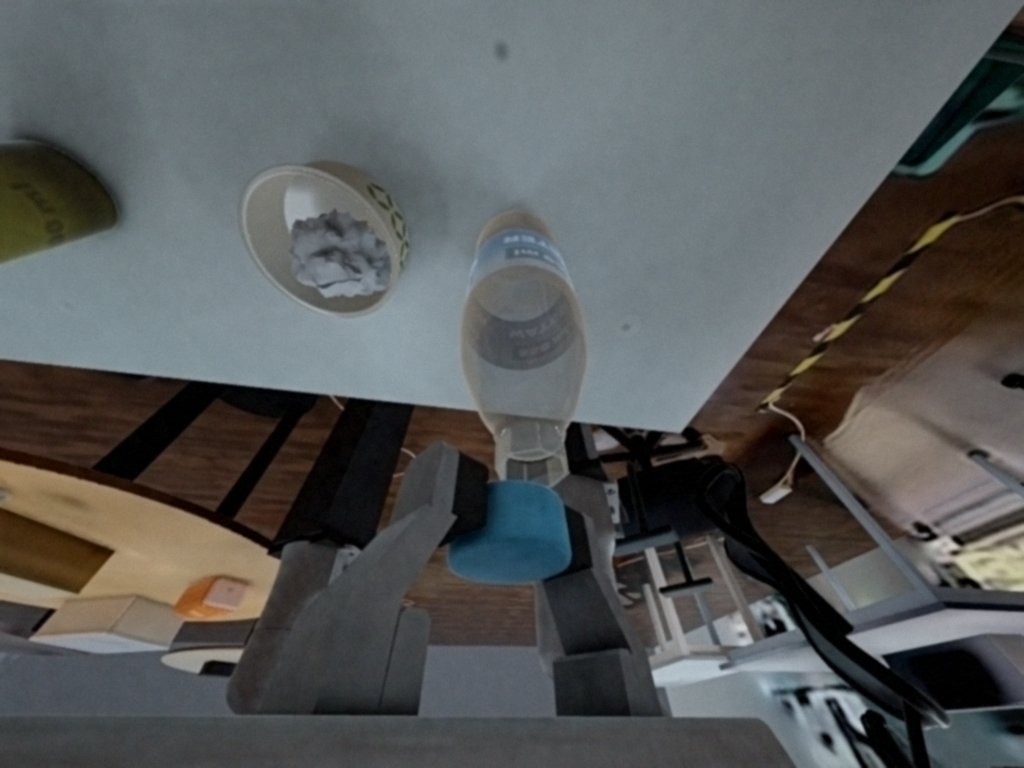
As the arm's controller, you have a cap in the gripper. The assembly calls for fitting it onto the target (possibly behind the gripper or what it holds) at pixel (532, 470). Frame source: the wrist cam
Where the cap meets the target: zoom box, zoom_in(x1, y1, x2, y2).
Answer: zoom_in(400, 400, 620, 620)
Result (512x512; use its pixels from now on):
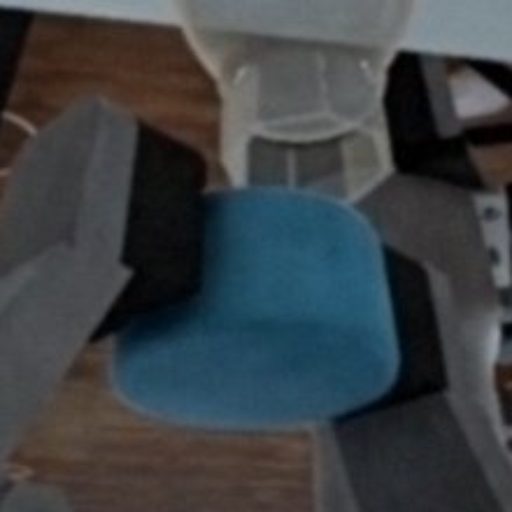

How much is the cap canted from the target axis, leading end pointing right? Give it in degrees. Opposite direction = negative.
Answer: -1.0

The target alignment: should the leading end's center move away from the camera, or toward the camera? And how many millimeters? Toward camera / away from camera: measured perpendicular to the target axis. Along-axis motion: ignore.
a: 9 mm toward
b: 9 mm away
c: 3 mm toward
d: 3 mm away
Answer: b

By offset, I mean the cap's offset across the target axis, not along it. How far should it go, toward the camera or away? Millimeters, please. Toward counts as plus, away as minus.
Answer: -9 mm

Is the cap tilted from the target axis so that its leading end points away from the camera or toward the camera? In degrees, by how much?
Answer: 0.6° toward

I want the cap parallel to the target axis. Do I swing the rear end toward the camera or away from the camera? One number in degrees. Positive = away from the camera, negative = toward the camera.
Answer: -0.6

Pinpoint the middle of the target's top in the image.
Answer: (308, 165)

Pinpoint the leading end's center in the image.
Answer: (252, 251)

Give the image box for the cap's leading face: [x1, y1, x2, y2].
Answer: [123, 180, 378, 306]

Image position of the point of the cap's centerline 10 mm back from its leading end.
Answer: (254, 336)

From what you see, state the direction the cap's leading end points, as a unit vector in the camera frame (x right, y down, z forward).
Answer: [-0.03, -0.67, 0.75]

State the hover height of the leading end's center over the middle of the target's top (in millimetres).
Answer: 17

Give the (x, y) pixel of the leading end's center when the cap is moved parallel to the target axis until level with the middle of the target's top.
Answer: (251, 132)

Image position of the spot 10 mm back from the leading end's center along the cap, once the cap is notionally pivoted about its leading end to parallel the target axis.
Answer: (252, 336)

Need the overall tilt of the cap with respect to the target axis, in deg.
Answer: 1.1
